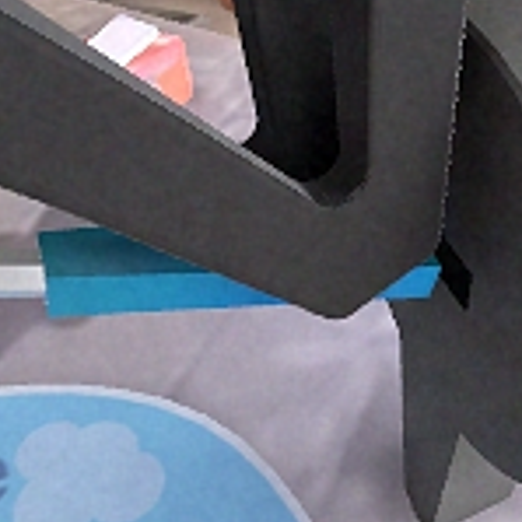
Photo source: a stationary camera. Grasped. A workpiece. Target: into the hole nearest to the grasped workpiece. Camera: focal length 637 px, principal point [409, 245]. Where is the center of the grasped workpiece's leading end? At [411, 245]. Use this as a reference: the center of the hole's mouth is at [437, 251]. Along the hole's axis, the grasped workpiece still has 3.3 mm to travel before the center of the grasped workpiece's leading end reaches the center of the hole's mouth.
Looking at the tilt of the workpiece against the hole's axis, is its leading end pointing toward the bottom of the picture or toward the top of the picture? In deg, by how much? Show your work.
Leading end at [411, 245]
30 mm back along its center line: [152, 262]
If it were straight, that would be at [163, 328]
The difference has a component of 62.6 px toward the top of the picture
At about 9.62 px/mm, that's 62.6 / 9.62 = 6.5 mm
Its tail end leans asin(6.5 / 30) = 13° that way, so its leading end points toward the bottom of the picture
Answer: down, 13 degrees
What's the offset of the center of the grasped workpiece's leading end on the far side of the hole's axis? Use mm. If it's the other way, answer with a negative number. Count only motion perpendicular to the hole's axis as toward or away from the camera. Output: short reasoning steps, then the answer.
Leading end at [411, 245], hole at [437, 251]
Gap along the axis ≈ 3.3 mm
Pushed straight in, it lands at [434, 237]
Its miss has a component of 1.9 px nearer to the camera
Scale that way ≈ 2.94 px/mm
Offset = 1.9 / 2.94 = 0.6 mm
Answer: -0.6
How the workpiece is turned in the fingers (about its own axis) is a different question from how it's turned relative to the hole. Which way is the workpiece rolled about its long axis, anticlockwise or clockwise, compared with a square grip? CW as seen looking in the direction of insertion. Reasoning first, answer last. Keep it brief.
Across its leading end, its midline runs from [405, 259] to [417, 229]
Square in the fingers, that would run from [407, 262] to [415, 227]
So it's rolled about 13° clockwise
Answer: clockwise
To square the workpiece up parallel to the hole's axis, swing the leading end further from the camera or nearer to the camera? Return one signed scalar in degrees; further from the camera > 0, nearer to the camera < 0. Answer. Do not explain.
-12
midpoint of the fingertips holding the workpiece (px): [346, 261]
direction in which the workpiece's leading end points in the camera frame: [0.86, -0.06, 0.50]
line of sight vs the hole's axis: 68 degrees
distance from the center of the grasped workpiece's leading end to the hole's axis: 2.0 mm
